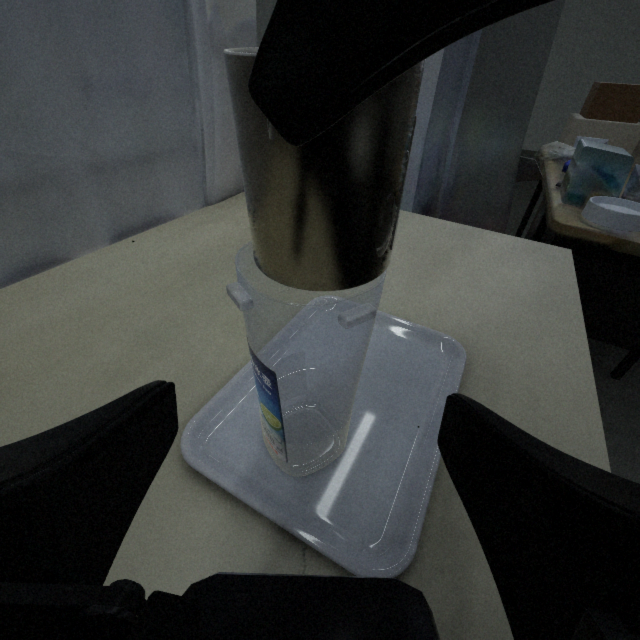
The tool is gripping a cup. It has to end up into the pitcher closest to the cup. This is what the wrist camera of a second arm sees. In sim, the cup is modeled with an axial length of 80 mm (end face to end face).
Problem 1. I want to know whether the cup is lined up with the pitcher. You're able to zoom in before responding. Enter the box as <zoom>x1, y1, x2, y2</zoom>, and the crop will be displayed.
<zoom>170, 80, 510, 420</zoom>
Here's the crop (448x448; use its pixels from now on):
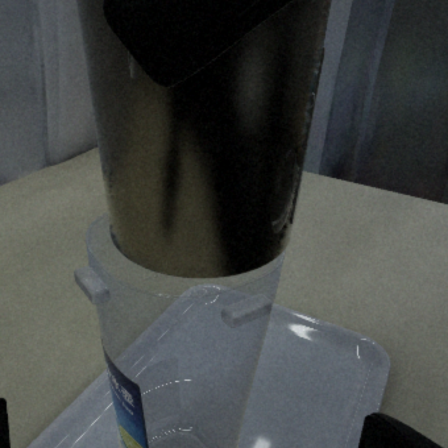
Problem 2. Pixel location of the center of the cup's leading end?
(200, 226)
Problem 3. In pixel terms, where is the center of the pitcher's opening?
(184, 237)
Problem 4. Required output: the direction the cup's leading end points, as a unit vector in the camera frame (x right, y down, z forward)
[-0.01, 0.75, 0.66]
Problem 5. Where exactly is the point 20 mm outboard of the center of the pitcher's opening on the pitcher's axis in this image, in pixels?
(186, 189)
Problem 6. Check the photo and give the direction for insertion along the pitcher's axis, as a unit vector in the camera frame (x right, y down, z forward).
[-0.05, 0.78, 0.62]
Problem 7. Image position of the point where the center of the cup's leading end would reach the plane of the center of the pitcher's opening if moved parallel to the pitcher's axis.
(199, 240)
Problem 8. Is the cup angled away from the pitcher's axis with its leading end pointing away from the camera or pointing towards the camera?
away
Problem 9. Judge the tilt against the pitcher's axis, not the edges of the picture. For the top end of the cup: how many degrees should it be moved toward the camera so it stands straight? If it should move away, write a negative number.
-3°
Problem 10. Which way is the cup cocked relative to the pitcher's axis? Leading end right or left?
right
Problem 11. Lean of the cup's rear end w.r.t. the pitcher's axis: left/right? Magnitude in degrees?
3° left
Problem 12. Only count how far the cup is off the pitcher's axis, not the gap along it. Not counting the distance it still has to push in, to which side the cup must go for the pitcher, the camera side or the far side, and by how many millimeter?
To the far side, 2.4 mm.
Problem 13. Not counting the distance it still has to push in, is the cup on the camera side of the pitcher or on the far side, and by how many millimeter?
On the camera side, 2.4 mm.
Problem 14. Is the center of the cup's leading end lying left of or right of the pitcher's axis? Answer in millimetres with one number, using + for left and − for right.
-6.2
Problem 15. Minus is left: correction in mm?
-6.2 mm
